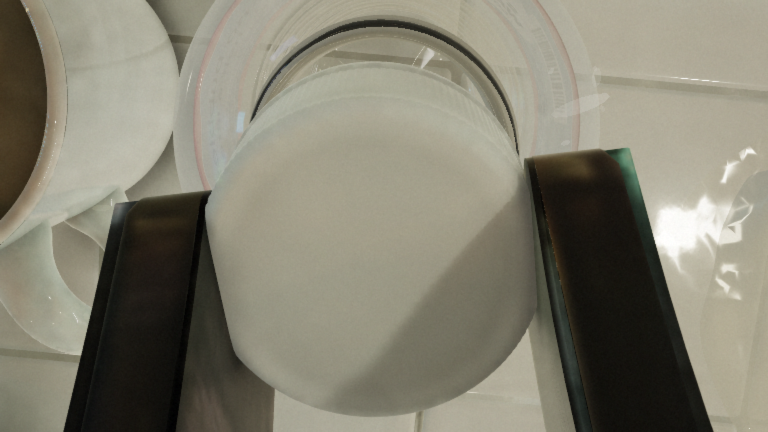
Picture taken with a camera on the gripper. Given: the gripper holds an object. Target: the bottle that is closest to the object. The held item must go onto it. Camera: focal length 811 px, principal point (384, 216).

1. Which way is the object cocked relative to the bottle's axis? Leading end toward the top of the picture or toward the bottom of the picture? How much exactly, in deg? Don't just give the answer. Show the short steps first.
Leading end at (375, 212)
10 mm back along its center line: (372, 257)
If it were straight, that would be at (372, 233)
The difference has a component of 24.9 px toward the bottom of the picture
At about 13.28 px/mm, that's 24.9 / 13.28 = 1.9 mm
Its back end leans asin(1.9 / 10) = 11° that way, so its leading end points toward the top of the picture
Answer: 11 deg up
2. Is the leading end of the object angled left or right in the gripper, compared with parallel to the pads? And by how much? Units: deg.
1 deg left
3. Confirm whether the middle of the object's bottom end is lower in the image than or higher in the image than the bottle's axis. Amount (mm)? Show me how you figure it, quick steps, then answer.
Leading end at (375, 212), bottle at (381, 165)
Gap along the axis ≈ 2.9 mm
Pushed straight on, it lands at (376, 207)
Its miss has a component of 42.0 px toward the bottom of the picture
Scale that way ≈ 11.17 px/mm
Offset = 42.0 / 11.17 = 3.8 mm
Answer: 3.8 mm lower
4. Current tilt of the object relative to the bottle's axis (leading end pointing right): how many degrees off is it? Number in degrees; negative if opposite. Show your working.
Leading end at (375, 212)
10 mm back along its center line: (372, 257)
If it were straight, that would be at (372, 233)
The difference has a component of 0.9 px left
At about 13.53 px/mm, that's 0.9 / 13.53 = 0.1 mm
Its back end leans asin(0.1 / 10) = 1° that way, so its leading end points right
Answer: 1
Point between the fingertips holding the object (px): (378, 251)
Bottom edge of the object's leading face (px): (376, 345)
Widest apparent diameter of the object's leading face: 302 px
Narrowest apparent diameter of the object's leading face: 283 px
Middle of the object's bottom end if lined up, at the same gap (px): (381, 168)
